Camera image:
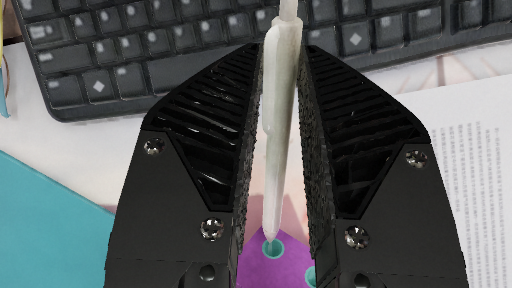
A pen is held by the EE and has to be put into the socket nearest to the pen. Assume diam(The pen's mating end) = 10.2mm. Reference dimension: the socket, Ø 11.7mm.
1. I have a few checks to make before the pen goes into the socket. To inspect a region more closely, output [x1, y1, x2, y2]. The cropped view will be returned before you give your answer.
[240, 188, 340, 288]
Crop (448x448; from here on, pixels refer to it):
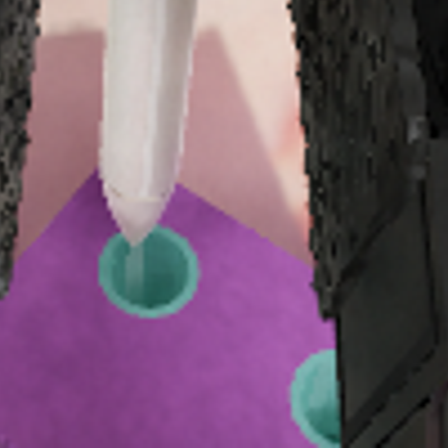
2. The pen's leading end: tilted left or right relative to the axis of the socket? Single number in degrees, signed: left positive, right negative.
1
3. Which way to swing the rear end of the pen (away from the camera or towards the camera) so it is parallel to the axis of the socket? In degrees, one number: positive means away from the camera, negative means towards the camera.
-1
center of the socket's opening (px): (148, 269)
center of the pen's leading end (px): (133, 240)
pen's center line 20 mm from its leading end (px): (140, 155)
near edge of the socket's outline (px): (146, 308)
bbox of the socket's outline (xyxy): [107, 233, 189, 307]
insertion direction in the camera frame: [0.00, 0.74, 0.67]
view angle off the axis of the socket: 29 degrees
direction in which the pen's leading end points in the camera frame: [-0.01, 0.75, 0.66]
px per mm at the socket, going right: 7.1
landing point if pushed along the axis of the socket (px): (132, 271)
